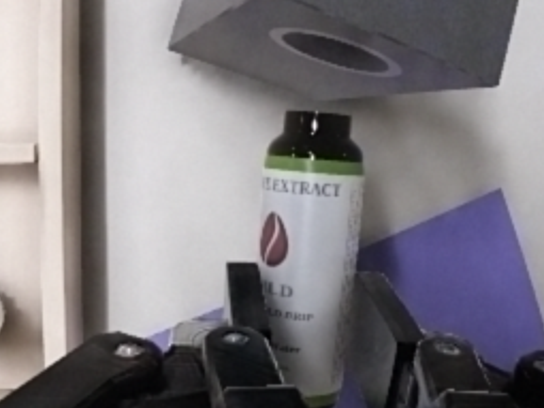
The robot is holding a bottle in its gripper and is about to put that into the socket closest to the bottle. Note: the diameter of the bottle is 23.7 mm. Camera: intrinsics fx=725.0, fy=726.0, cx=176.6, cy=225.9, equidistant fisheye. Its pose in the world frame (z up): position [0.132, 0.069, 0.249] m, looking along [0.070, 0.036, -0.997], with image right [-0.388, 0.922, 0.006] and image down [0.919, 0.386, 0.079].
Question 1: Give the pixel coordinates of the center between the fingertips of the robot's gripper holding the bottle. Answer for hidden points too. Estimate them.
(301, 305)

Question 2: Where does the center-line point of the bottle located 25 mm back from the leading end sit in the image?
(309, 220)

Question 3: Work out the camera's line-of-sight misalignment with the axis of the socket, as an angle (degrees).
77

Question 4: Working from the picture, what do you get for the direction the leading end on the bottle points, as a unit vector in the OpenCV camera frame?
[0.07, -0.99, -0.12]

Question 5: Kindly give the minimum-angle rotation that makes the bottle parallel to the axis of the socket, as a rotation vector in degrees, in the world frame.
[0, -2, -13]

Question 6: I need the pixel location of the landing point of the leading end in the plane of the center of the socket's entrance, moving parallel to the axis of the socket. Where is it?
(335, 53)

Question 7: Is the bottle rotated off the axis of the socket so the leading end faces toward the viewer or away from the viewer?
toward

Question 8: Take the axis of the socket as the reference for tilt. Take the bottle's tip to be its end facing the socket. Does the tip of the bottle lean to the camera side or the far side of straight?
It leans to the camera side, by 5°.

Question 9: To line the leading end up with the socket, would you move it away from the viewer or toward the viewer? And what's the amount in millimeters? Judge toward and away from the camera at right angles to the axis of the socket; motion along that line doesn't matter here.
Unclear from this view: somewhere between 6.0 mm toward and 4.0 mm away. A closer look or another angle would help.

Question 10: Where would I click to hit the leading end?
(318, 113)

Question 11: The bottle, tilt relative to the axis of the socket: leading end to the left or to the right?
left

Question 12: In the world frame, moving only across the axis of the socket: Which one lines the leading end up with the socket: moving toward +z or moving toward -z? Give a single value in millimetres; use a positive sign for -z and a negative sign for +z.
-0.1

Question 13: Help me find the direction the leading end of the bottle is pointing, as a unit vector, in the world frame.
[-0.94, -0.33, 0.04]

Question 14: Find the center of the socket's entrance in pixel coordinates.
(335, 53)

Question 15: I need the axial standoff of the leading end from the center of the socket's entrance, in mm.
15.0
